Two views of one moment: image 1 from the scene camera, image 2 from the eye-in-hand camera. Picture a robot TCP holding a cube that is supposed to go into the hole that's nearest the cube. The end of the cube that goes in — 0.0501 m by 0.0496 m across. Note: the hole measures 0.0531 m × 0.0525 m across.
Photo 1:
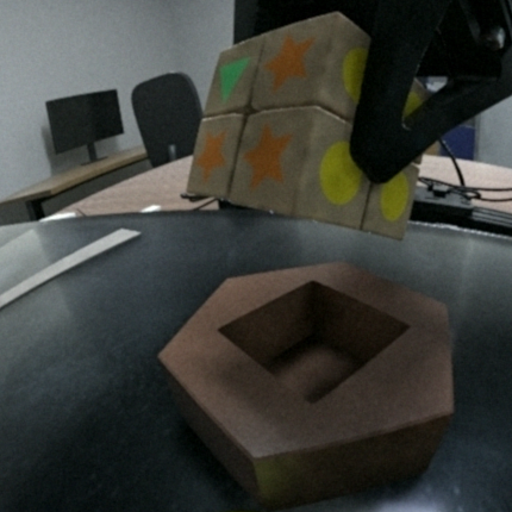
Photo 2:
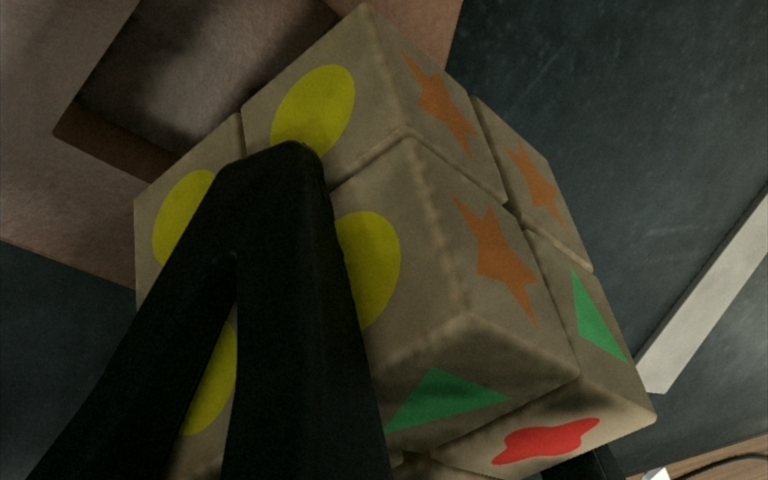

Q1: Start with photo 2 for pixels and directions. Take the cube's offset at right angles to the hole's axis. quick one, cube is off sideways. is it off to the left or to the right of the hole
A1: to the right

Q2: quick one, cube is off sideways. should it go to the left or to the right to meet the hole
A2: to the left

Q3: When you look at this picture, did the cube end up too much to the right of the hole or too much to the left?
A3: right

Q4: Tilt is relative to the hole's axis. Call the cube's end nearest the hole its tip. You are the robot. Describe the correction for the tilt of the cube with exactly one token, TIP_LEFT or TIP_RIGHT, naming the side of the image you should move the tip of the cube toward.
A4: TIP_LEFT

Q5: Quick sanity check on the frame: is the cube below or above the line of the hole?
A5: Above

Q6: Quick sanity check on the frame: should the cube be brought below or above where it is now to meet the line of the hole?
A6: Below

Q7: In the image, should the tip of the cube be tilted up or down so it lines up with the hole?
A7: down

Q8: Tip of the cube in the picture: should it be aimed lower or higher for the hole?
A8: lower
